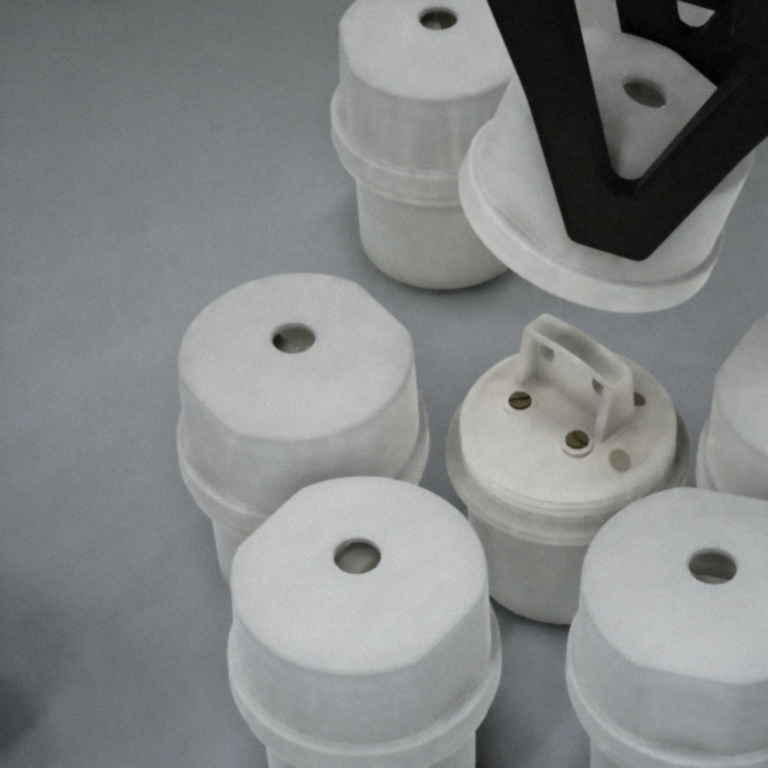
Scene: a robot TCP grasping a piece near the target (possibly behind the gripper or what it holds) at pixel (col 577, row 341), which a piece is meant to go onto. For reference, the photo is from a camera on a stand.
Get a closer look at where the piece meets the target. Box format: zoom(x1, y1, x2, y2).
zoom(318, 30, 768, 480)
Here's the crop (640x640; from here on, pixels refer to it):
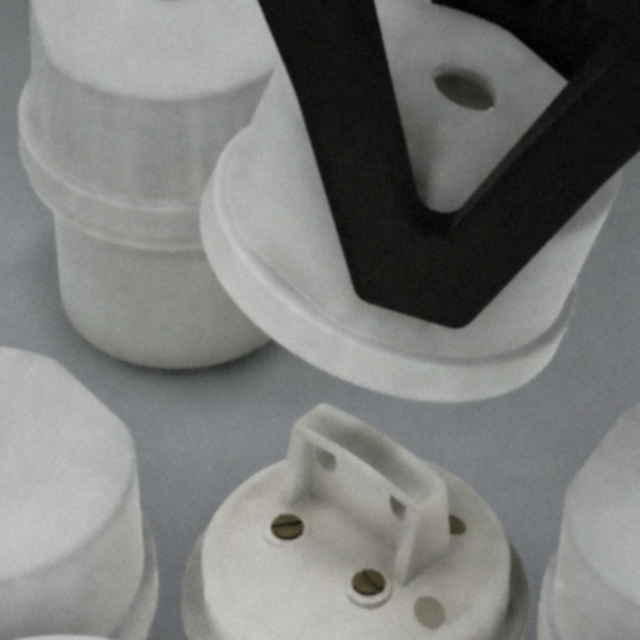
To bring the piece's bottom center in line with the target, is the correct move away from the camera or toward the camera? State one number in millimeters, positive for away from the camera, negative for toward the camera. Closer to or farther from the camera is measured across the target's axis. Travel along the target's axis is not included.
-5.9
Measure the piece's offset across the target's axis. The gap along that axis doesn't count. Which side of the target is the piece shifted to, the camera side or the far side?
The far side, 5.9 mm.
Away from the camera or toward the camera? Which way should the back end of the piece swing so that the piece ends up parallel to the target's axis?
Toward
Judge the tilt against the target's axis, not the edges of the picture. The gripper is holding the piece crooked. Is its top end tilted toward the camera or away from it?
away
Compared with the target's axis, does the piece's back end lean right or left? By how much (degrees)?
19° right
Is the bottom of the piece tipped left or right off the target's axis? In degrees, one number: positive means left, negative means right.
+19
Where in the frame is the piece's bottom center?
[381, 266]
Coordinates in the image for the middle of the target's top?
[369, 443]
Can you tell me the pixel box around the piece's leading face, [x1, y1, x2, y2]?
[198, 139, 560, 403]
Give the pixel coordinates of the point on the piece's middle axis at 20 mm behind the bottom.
[435, 153]
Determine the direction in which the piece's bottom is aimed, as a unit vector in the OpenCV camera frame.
[-0.29, 0.68, 0.67]
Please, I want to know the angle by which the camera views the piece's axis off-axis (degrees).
53
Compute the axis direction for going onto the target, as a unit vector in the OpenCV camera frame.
[0.04, 0.70, 0.71]
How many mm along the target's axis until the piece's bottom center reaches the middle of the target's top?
26.8 mm
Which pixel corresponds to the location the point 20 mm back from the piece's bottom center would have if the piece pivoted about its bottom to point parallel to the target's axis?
[384, 149]
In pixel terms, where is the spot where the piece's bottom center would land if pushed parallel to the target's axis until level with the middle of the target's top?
[377, 413]
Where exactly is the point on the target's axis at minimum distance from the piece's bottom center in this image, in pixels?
[372, 297]
